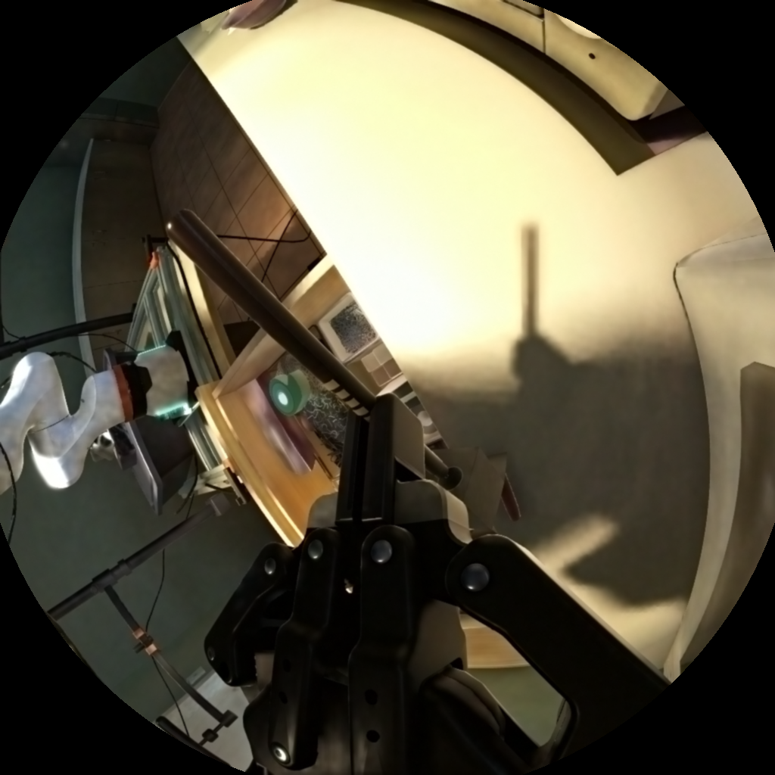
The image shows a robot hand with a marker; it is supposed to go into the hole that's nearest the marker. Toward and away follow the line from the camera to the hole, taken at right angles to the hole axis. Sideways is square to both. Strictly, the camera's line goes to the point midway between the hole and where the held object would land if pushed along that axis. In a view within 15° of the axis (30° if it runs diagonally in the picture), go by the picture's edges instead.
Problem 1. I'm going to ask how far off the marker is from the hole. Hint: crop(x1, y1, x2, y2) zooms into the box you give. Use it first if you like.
crop(380, 420, 480, 520)
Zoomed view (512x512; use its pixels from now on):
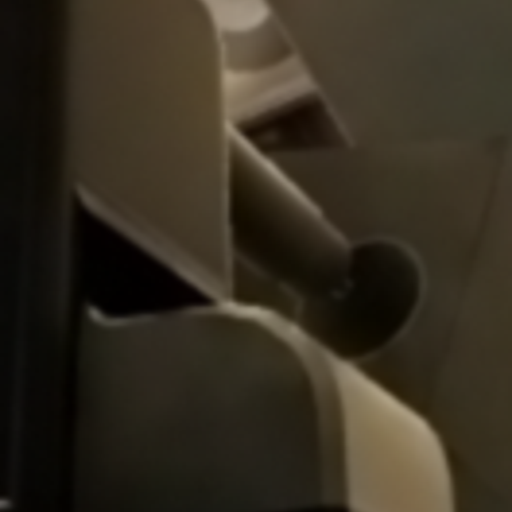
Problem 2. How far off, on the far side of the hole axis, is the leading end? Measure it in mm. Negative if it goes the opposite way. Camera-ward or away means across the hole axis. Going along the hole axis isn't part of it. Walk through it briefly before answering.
Leading end at (344, 289), hole at (359, 299)
Gap along the axis ≈ 2.8 mm
Pushed straight in, it lands at (359, 305)
Its miss has a component of 4.1 px to the near side
Scale that way ≈ 8.16 px/mm
Offset = 4.1 / 8.16 = 0.5 mm
Answer: -0.5
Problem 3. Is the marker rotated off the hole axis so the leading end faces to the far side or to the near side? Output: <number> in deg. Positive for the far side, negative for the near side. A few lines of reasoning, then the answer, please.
Leading end at (344, 289)
20 mm back along its center line: (246, 204)
If it were straight, that would be at (223, 162)
The difference has a component of 40.1 px to the near side
At about 8.32 px/mm, that's 40.1 / 8.32 = 4.8 mm
Its rear end leans asin(4.8 / 20) = 14° that way, so its leading end points to the far side
Answer: +14
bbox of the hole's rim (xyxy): [299, 241, 420, 360]
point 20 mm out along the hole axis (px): (242, 176)
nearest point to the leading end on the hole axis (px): (344, 284)
